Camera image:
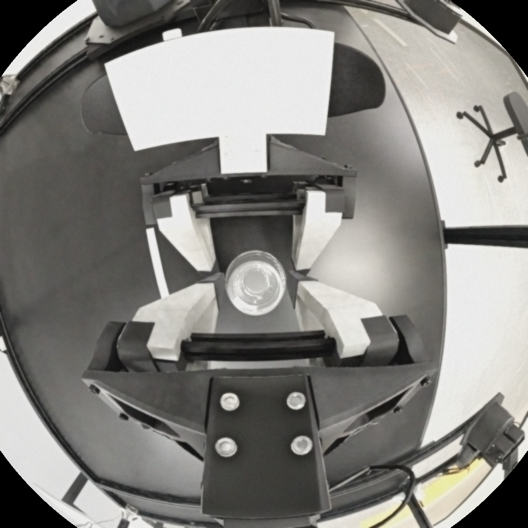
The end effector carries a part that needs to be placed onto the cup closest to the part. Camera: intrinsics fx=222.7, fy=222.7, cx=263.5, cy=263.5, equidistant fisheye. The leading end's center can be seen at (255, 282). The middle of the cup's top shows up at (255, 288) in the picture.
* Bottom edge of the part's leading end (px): (255, 313)
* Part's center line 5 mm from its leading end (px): (255, 283)
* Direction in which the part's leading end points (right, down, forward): [-0.04, -0.05, 1.00]
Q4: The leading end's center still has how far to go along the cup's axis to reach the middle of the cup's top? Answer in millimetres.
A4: Hard to tell from nearly end-on: about 0 to 7 mm. A look from the side would settle it.
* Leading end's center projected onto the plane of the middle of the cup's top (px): (255, 281)
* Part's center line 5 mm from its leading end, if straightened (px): (255, 283)
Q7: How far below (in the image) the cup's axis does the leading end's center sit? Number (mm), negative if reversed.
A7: -5.9
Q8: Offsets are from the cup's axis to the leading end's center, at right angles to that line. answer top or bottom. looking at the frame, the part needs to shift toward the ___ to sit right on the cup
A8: bottom
